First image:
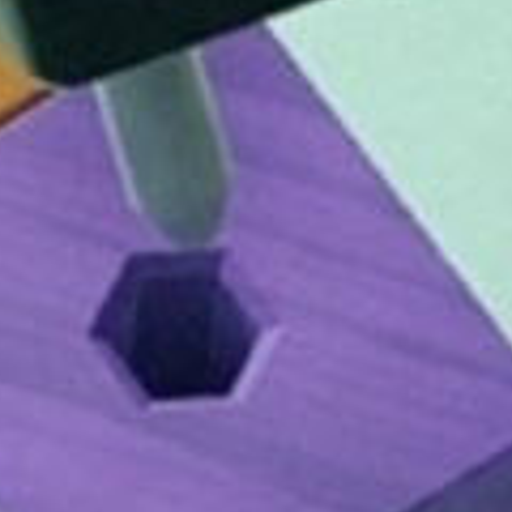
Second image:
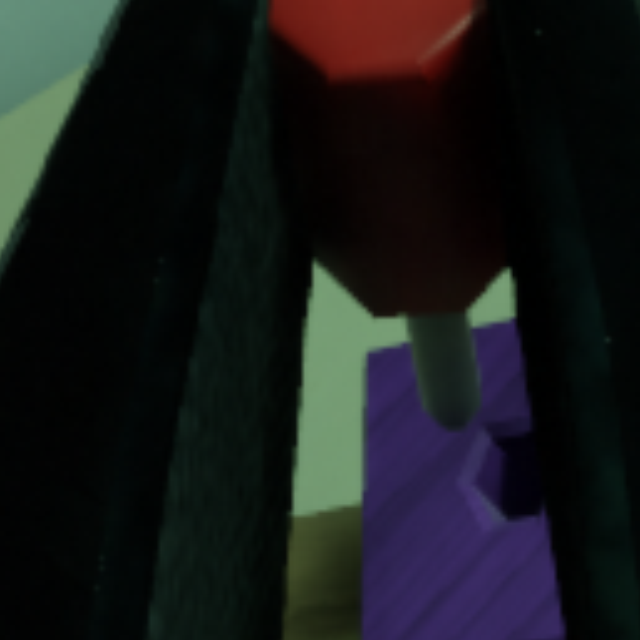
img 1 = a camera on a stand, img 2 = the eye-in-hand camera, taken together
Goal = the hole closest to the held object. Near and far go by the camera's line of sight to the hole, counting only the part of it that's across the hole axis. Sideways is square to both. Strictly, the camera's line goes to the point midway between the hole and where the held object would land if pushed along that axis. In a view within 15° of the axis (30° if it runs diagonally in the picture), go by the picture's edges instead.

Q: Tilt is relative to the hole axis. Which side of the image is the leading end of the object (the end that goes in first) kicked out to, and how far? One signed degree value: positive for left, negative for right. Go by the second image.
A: 16°
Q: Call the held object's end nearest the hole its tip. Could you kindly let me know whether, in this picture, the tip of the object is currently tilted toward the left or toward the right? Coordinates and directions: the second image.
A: The tip is tilted toward the left.
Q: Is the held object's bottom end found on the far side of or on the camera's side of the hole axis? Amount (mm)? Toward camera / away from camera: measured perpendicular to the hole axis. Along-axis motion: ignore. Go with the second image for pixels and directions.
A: camera's side, 0.2 mm
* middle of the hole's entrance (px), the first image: (185, 331)
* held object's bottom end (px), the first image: (195, 233)
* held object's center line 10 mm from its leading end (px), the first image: (149, 78)
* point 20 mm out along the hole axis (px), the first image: (207, 129)
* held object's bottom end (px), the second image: (455, 417)
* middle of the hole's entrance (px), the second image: (508, 471)
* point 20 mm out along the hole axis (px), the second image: (386, 349)
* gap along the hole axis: 9.5 mm
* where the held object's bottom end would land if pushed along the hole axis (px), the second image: (511, 473)
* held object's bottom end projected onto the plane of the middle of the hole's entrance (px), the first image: (184, 326)
